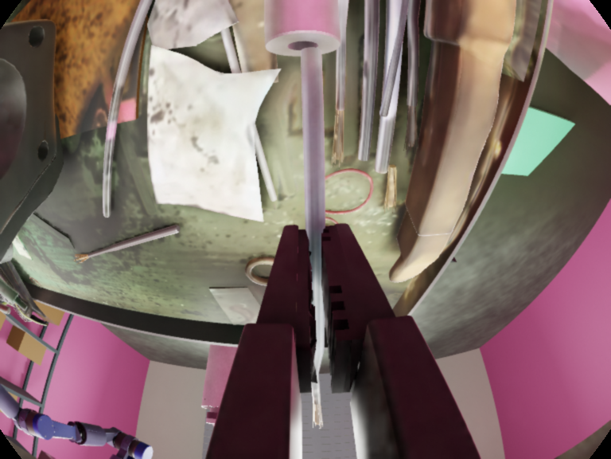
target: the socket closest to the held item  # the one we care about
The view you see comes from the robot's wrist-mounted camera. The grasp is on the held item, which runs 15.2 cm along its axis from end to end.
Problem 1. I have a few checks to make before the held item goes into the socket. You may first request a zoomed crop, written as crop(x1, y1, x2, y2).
crop(210, 10, 360, 160)
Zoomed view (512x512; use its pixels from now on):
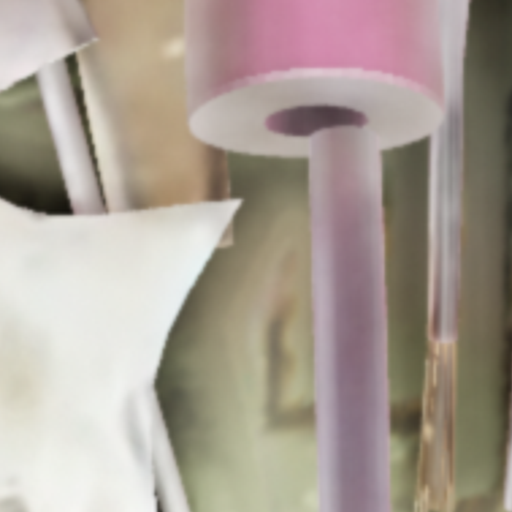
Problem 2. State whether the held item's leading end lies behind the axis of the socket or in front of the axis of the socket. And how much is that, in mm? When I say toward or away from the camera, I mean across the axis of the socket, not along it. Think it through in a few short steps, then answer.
Leading end at (344, 137), socket at (316, 121)
Gap along the axis ≈ 1.9 mm
Pushed straight in, it lands at (343, 113)
Its miss has a component of 7.5 px toward the viewer
Scale that way ≈ 4.54 px/mm
Offset = 7.5 / 4.54 = 1.7 mm
=> 1.7 mm in front
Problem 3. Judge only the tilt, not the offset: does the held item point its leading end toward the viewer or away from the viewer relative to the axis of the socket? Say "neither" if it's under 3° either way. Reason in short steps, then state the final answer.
If it were straight, the held item would be seen about 71° from end-on
It's seen about 70° from end-on
Its rear end leans 71 - 70 = 1° toward the viewer, so its leading end points away from the viewer
=> neither
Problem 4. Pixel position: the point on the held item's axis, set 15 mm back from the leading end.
(351, 342)
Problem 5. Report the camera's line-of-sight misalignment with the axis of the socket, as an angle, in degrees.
70
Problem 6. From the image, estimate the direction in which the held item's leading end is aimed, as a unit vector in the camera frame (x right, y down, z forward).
[-0.03, -0.93, -0.36]
